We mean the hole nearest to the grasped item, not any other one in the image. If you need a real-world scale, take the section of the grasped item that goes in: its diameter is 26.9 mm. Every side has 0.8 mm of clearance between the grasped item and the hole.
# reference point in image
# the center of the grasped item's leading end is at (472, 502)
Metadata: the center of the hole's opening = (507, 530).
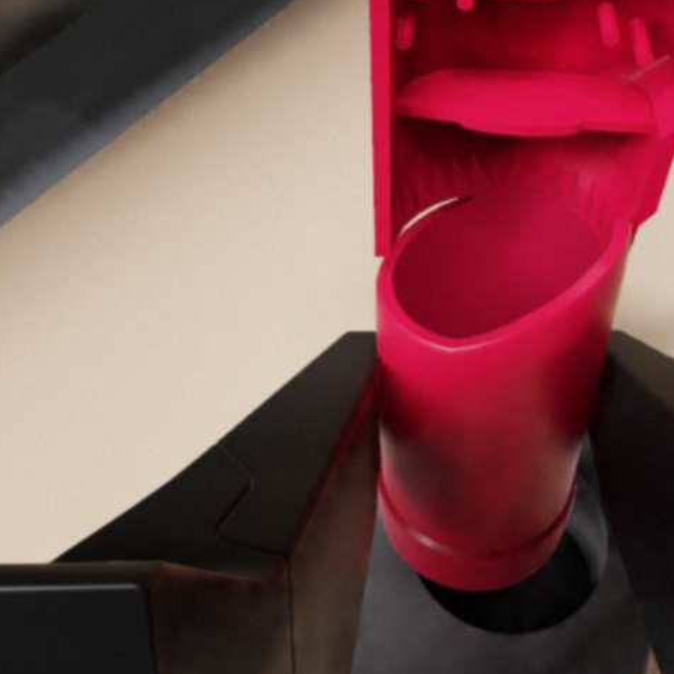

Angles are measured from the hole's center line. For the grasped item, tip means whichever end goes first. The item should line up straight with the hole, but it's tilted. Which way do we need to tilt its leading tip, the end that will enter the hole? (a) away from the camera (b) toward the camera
a

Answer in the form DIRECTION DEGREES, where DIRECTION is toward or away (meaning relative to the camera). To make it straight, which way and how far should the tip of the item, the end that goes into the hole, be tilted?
away 4

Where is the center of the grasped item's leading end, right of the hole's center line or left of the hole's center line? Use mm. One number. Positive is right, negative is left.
-5

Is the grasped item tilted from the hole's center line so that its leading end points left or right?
Left

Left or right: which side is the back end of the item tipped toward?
Right

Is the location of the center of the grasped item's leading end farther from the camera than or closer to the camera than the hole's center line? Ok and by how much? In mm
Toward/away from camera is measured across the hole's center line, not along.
Farther, 1 mm

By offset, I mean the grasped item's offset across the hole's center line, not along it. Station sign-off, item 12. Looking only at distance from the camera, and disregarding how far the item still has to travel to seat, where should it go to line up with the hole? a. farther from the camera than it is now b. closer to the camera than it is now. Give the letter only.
b

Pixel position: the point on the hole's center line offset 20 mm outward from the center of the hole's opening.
(514, 458)

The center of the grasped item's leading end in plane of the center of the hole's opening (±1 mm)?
No

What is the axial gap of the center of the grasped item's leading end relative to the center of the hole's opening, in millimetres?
5 mm

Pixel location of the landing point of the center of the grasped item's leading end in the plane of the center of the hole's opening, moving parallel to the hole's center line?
(472, 519)

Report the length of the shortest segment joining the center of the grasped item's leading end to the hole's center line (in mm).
5 mm

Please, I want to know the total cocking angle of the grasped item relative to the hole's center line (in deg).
4 deg
